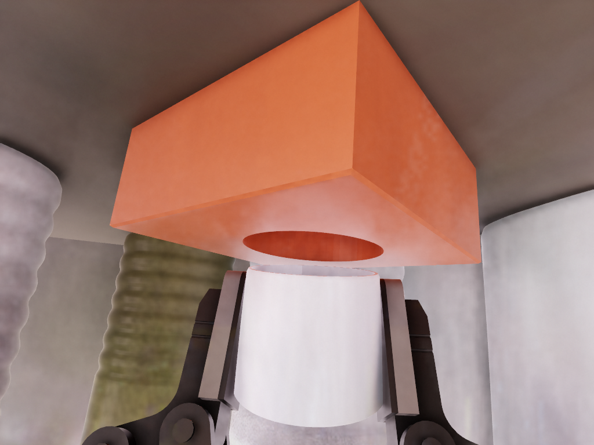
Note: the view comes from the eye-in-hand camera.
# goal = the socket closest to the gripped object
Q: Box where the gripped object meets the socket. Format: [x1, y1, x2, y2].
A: [240, 140, 510, 410]
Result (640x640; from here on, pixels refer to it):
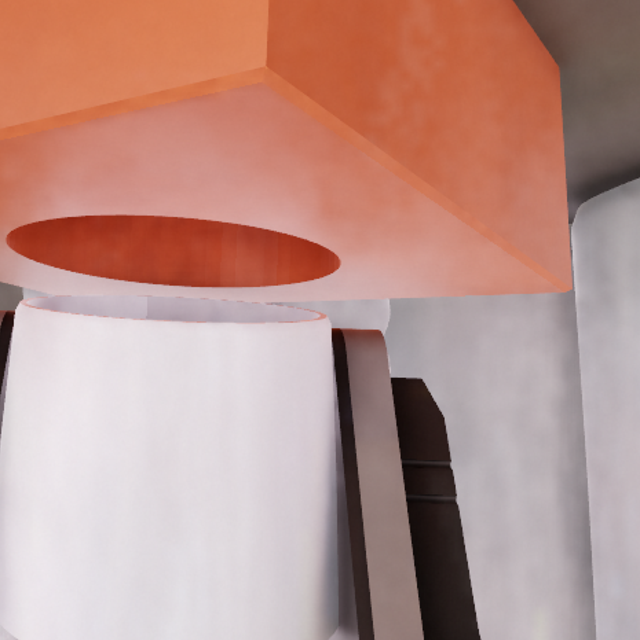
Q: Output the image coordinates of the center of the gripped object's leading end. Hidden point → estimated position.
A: (171, 306)
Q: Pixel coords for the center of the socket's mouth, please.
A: (170, 257)
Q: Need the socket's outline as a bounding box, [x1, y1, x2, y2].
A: [6, 215, 340, 287]
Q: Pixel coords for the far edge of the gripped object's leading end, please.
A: (171, 295)
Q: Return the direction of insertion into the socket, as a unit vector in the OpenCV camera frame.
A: [0.08, -0.96, 0.27]
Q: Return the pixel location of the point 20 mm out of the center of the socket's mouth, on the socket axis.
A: (160, 410)
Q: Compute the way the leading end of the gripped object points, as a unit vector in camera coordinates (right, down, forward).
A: [0.04, -1.00, 0.05]
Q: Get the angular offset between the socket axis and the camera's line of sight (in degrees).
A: 78.3°
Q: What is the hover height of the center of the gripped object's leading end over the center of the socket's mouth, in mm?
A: 7.1 mm
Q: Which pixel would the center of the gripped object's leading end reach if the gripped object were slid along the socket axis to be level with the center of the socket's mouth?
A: (175, 252)
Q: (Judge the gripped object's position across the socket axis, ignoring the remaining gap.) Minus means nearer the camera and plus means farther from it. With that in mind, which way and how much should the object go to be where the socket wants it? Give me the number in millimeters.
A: +3.7 mm
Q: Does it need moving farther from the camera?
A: Yes.
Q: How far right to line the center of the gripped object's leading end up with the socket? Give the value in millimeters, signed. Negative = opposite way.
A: -0.6
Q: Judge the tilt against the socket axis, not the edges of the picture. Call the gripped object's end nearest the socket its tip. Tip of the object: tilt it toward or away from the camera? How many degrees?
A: Away, 13.0°
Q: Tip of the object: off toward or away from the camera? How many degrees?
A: Toward, 13.0°
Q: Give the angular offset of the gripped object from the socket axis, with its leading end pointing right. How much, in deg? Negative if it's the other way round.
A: -1.8
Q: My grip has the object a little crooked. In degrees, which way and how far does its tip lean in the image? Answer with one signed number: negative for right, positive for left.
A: 1.8°
